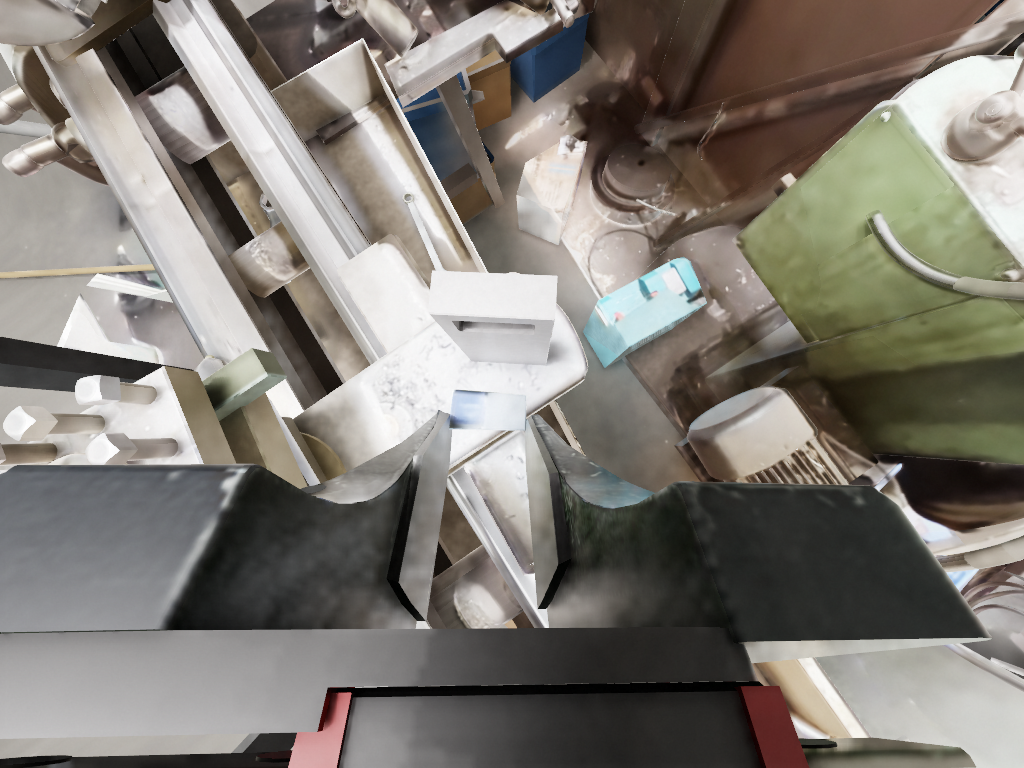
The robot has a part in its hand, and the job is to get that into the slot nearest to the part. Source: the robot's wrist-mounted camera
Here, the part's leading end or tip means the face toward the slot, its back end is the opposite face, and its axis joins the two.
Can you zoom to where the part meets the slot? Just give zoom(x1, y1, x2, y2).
zoom(390, 320, 570, 500)
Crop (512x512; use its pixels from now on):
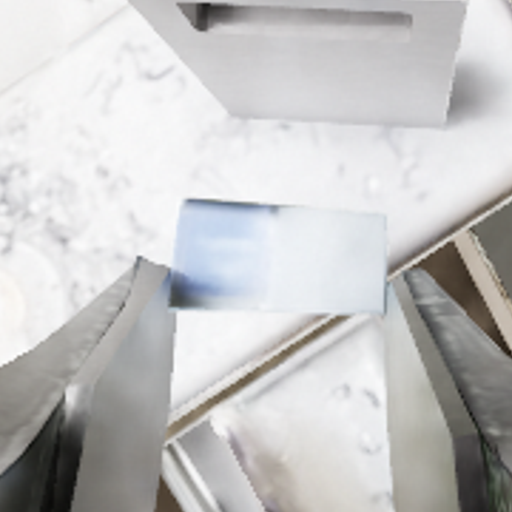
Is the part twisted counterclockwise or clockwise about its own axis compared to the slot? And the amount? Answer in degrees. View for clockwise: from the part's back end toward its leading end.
clockwise, 7 deg
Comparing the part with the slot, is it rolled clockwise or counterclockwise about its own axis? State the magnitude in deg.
clockwise, 7 deg
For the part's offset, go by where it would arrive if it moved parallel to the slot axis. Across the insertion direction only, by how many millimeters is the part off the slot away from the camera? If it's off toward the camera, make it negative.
+11.3 mm
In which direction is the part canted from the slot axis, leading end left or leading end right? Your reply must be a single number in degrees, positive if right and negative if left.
0
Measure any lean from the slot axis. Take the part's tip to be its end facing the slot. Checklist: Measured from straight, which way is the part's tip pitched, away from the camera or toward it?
The tip is pitched 2° toward the camera.
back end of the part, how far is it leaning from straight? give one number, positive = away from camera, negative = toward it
+2°
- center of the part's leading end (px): [283, 206]
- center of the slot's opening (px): [298, 23]
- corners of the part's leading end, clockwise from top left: [177, 195], [390, 211], [380, 217], [185, 202]
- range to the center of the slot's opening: 14.3 cm
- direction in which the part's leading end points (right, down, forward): [0.07, -0.99, 0.09]
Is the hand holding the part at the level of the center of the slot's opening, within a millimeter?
no
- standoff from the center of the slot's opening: 23.6 mm
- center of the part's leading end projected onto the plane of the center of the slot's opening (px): [296, 43]
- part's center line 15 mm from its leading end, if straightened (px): [276, 313]
